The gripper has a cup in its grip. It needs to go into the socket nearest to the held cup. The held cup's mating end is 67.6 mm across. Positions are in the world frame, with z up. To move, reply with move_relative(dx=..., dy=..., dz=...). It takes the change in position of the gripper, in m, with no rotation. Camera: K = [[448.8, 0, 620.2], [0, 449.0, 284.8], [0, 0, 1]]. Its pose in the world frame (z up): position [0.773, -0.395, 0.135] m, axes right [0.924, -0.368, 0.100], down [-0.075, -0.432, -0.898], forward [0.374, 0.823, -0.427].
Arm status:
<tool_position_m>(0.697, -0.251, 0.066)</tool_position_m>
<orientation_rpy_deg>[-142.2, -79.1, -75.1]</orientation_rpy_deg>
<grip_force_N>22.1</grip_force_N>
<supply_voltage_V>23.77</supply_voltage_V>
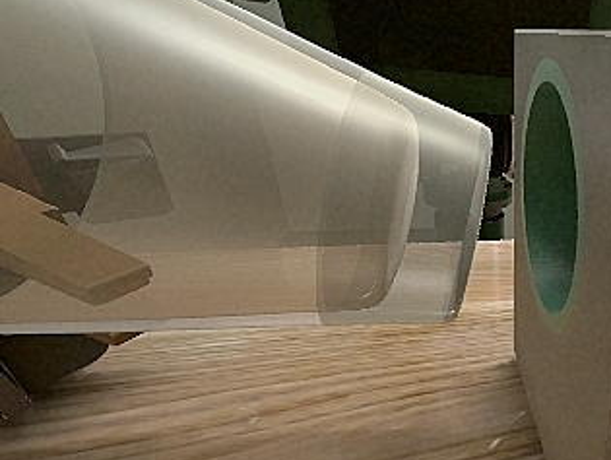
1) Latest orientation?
[-142.2, -79.1, -75.1]
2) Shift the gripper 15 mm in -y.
move_relative(dx=0.000, dy=-0.015, dz=0.000)
